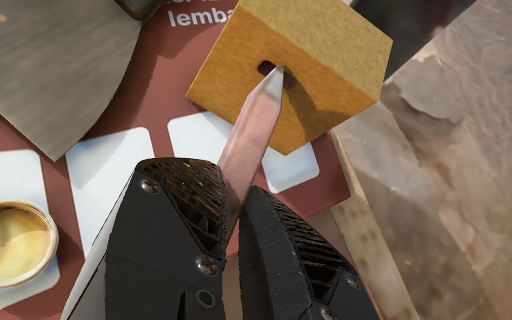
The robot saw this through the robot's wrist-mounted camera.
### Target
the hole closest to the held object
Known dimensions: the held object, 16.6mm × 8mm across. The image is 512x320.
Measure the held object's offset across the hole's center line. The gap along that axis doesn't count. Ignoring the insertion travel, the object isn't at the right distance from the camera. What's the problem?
It's too close to the camera.
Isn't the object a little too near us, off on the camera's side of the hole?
Yes
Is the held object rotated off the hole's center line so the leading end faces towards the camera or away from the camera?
Towards
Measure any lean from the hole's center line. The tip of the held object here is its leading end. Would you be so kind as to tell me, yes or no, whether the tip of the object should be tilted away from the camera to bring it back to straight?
Yes
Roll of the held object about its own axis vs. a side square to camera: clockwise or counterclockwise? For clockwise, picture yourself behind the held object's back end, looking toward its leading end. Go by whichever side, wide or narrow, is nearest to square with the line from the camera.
Clockwise
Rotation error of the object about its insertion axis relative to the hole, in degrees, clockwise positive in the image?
+6
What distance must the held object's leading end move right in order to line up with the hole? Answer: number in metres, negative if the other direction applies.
-0.0003
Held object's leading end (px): [280, 66]
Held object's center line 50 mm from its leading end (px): [241, 157]
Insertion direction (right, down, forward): [0.34, -0.83, 0.45]
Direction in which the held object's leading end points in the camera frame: [0.36, -0.87, 0.35]
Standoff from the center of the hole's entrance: 0.0035 m
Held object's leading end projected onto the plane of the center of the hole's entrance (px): [282, 61]
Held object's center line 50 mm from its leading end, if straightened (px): [242, 153]
